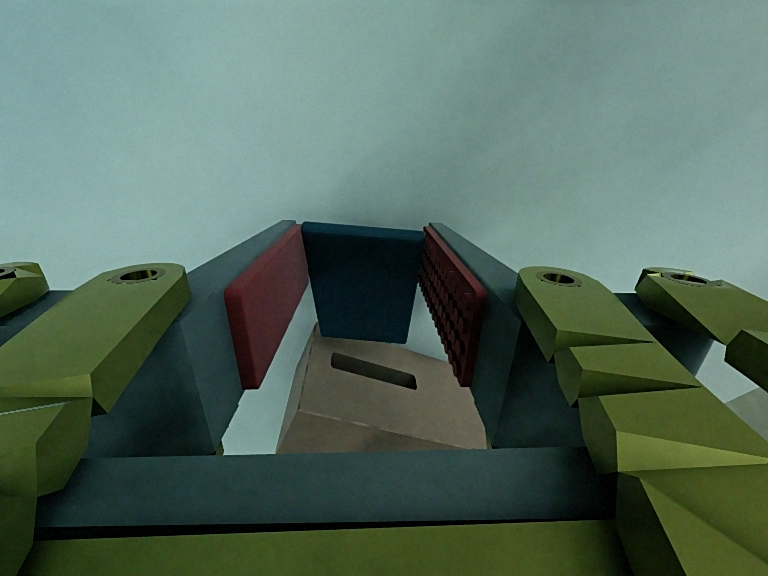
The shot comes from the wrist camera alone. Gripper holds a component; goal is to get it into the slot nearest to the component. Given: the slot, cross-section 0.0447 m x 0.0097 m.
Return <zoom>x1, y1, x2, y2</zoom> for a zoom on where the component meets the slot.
<zoom>220, 170, 480, 430</zoom>
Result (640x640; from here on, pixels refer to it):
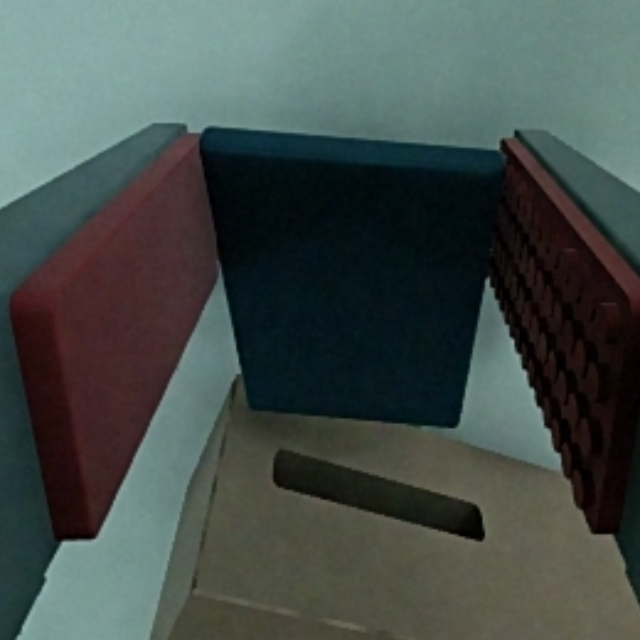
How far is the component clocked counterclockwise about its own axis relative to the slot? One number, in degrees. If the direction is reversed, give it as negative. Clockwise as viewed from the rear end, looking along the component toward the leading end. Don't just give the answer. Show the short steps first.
Across its leading end, its midline runs from [249, 401] to [459, 420]
Matched to the slot, that would run from [248, 407] to [459, 414]
So it's rolled about 4° clockwise
=> -4
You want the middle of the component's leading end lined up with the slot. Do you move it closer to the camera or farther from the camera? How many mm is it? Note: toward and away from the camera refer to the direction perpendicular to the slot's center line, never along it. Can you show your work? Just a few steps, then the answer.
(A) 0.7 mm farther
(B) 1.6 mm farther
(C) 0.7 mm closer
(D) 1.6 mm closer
Leading end at [354, 411], slot at [382, 495]
Gap along the axis ≈ 12.8 mm
Pushed straight in, it lands at [329, 456]
Its miss has a component of 5.7 px farther from the camera
Scale that way ≈ 3.53 px/mm
Offset = 5.7 / 3.53 = 1.6 mm
=> D
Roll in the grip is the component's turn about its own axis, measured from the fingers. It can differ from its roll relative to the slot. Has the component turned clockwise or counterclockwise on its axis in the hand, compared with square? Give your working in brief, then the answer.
Across its leading end, its midline runs from [249, 401] to [459, 420]
Square in the fingers, that would run from [247, 411] to [459, 410]
So it's rolled about 6° clockwise
=> clockwise
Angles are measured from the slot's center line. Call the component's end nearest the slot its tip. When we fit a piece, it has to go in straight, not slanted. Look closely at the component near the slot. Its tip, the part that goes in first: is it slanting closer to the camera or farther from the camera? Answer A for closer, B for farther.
B
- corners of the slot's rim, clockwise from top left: [275, 447], [480, 505], [486, 543], [270, 485]
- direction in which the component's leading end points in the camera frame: [-0.04, 0.67, 0.74]
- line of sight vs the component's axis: 33°
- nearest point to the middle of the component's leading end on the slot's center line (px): [410, 451]
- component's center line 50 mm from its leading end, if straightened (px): [476, 191]
